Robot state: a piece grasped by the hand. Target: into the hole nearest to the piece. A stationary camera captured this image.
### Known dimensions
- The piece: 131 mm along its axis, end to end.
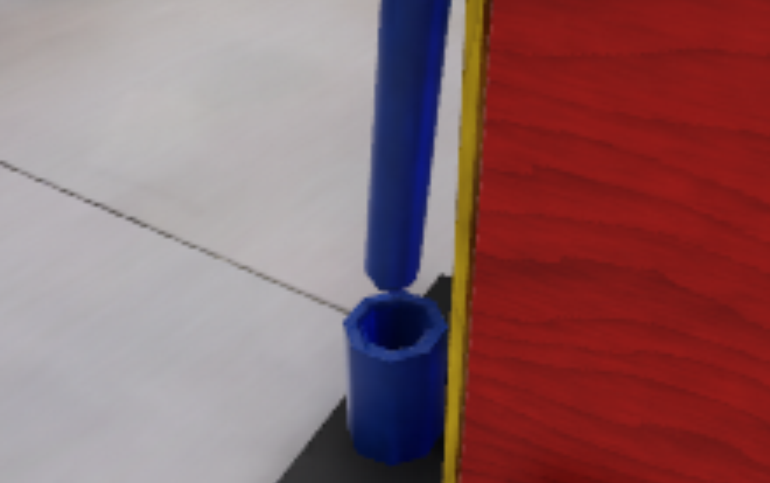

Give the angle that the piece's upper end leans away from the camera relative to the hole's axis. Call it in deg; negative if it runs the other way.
-3.7
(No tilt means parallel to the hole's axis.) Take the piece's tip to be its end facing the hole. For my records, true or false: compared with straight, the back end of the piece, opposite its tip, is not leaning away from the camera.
True
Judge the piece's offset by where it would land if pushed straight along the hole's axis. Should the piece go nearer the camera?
No
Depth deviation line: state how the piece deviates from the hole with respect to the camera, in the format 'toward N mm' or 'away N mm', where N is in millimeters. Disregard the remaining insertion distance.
toward 3.9 mm
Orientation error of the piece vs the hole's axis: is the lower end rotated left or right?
Left
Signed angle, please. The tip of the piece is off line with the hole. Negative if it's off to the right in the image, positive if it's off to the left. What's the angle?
3.9°
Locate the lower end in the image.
[391, 279]
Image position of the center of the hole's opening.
[395, 323]
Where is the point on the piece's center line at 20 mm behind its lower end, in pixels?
[399, 191]
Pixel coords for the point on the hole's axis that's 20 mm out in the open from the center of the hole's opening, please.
[395, 240]
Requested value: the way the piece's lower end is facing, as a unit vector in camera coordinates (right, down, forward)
[-0.21, 0.75, 0.63]
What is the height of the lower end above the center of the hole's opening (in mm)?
14.5 mm
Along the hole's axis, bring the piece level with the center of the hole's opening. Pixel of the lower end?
[392, 338]
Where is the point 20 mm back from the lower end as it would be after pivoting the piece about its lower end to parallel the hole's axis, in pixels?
[390, 185]
